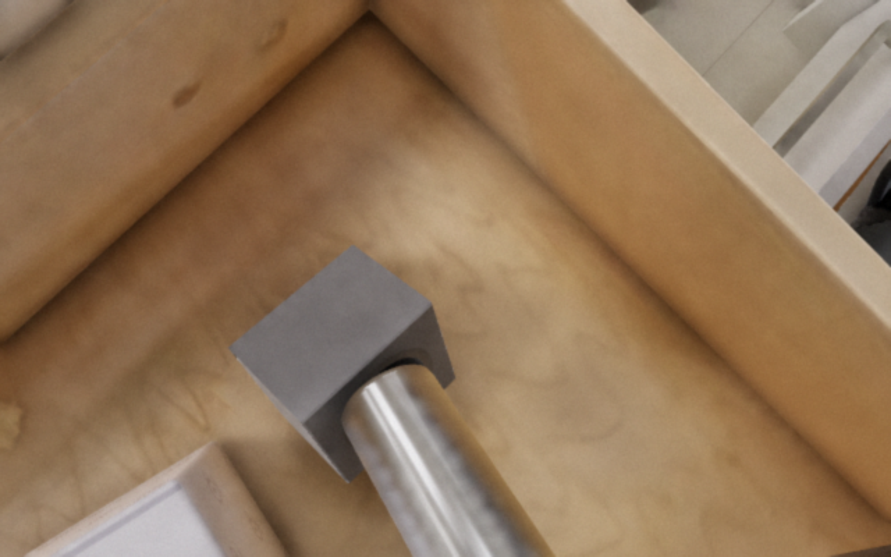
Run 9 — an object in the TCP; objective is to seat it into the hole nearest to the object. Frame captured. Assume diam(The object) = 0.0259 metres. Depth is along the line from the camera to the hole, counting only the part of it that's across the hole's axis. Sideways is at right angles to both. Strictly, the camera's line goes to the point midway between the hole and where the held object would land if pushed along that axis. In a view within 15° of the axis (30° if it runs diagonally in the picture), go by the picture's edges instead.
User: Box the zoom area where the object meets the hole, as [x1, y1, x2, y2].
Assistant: [210, 137, 630, 557]
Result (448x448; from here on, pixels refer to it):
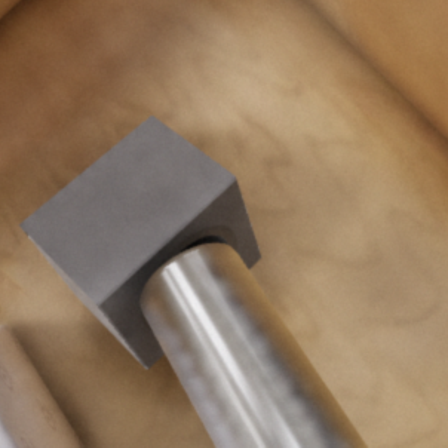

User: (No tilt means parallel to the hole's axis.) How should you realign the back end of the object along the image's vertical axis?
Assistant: Tilt it up

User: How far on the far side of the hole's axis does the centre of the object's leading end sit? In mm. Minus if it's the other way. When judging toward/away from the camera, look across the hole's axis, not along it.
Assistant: -13.2

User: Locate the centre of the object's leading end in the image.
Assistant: [186, 276]

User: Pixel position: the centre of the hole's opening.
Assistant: [191, 279]

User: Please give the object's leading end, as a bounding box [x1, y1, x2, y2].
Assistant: [137, 239, 233, 311]

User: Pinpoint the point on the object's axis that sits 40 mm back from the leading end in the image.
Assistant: [276, 423]

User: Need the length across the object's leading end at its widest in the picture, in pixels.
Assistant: 109 px

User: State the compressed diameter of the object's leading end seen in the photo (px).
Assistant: 49 px

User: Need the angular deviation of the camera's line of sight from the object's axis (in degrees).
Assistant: 62.9 degrees

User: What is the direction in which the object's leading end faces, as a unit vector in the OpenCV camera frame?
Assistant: [-0.51, -0.67, 0.54]

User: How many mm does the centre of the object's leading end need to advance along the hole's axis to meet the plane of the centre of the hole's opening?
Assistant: 6.1 mm

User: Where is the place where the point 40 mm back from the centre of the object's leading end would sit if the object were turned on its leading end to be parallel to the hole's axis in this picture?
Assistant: [311, 387]

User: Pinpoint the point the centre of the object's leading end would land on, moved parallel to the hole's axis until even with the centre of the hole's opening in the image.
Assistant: [170, 261]

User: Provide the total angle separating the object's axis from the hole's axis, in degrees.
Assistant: 15.1 degrees
